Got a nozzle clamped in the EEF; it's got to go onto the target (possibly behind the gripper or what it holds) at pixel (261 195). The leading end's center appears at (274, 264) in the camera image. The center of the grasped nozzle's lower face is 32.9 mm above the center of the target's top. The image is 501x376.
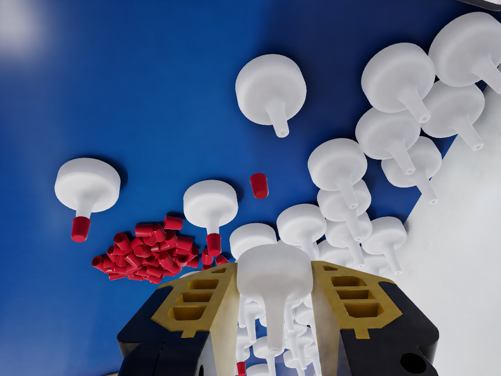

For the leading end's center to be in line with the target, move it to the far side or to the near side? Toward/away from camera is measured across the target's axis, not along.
Near side
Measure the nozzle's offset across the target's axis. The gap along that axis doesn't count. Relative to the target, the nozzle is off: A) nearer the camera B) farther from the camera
B
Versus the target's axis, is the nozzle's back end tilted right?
No
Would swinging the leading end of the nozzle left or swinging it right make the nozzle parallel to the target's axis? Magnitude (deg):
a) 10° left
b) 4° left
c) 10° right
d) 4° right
a
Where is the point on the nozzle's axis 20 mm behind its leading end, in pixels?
(274, 308)
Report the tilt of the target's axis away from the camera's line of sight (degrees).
49
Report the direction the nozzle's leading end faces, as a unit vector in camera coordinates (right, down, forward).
[0.03, -0.75, 0.66]
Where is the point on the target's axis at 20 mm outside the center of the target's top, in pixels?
(268, 229)
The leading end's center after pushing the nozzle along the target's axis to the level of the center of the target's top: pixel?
(262, 205)
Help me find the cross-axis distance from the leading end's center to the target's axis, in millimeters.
8
